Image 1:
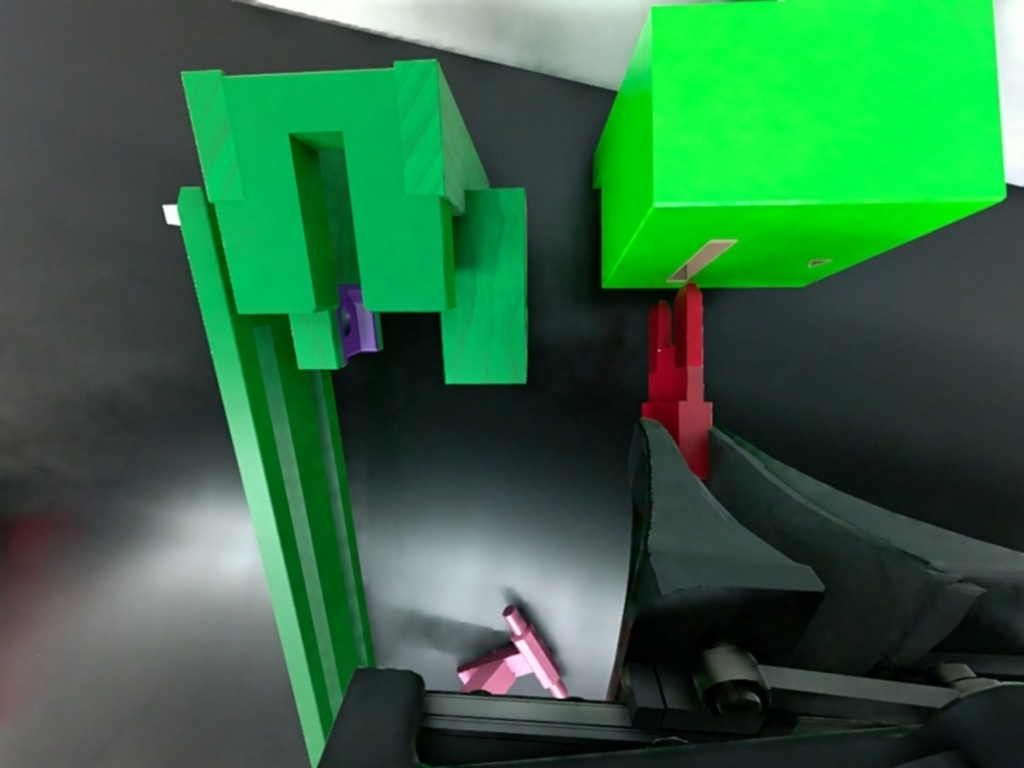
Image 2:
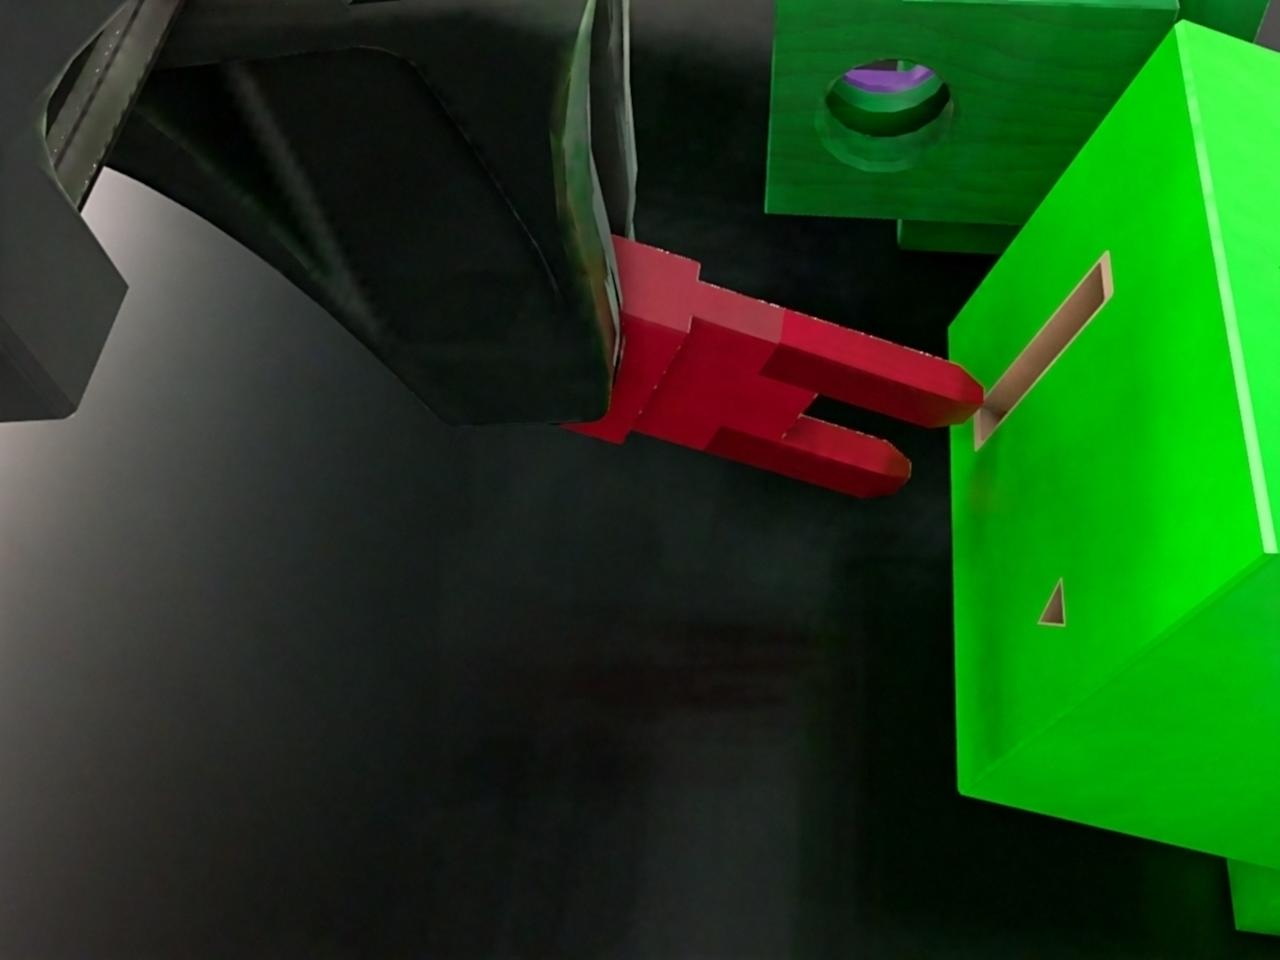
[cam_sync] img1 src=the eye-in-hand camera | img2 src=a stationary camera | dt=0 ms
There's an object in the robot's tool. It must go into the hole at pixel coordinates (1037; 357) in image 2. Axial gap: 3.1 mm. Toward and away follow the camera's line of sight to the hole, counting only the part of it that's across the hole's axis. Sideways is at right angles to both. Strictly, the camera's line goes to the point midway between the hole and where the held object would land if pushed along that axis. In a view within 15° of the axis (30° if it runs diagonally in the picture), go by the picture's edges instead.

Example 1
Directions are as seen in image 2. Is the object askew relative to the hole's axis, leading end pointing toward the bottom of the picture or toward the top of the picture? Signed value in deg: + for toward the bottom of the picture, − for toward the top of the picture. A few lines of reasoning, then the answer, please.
Leading end at (937, 443)
30 mm back along its center line: (707, 372)
If it were straight, that would be at (705, 378)
The difference has a component of 5.5 px toward the top of the picture
At about 8.49 px/mm, that's 5.5 / 8.49 = 0.6 mm
Its tail end leans asin(0.6 / 30) = 1° that way, so its leading end points toward the bottom of the picture
=> 1
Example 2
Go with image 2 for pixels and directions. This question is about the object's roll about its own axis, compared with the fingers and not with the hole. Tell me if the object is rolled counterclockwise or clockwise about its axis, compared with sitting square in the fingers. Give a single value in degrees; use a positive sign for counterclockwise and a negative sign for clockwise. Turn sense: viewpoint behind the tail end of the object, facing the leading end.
-6
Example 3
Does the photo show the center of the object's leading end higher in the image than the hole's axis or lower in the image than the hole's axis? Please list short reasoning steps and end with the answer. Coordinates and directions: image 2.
Leading end at (937, 443), hole at (1037, 357)
Gap along the axis ≈ 3.1 mm
Pushed straight in, it lands at (960, 450)
Its miss has a component of 110.9 px toward the bottom of the picture
Scale that way ≈ 8.6 px/mm
Offset = 110.9 / 8.6 = 12.9 mm
=> Lower
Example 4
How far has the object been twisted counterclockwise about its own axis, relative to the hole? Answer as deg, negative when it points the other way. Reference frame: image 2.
-6
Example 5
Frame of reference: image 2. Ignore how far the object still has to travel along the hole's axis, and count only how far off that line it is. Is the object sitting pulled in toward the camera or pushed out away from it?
Pushed out away from the camera, 13.2 mm.
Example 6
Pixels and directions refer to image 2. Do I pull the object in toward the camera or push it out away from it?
Pull it in toward the camera, 13.2 mm.
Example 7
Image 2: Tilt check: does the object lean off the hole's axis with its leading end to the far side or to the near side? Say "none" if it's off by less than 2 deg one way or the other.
none
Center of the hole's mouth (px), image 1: (696, 263)
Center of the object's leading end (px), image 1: (672, 294)
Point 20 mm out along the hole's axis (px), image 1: (697, 333)
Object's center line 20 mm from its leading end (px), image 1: (673, 353)
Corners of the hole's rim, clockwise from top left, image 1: (668, 280), (709, 242), (733, 242), (686, 279)
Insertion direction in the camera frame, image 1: [0.01, -1.00, 0.06]
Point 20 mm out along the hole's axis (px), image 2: (873, 307)
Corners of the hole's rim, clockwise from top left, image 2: (1100, 260), (1105, 300), (981, 443), (979, 405)
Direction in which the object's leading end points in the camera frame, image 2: [0.94, 0.27, 0.18]
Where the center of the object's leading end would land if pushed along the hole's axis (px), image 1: (672, 285)
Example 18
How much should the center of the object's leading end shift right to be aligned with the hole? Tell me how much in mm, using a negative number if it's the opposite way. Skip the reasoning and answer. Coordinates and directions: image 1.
6.7
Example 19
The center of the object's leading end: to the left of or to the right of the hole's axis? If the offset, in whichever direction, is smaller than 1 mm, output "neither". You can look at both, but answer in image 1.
Left
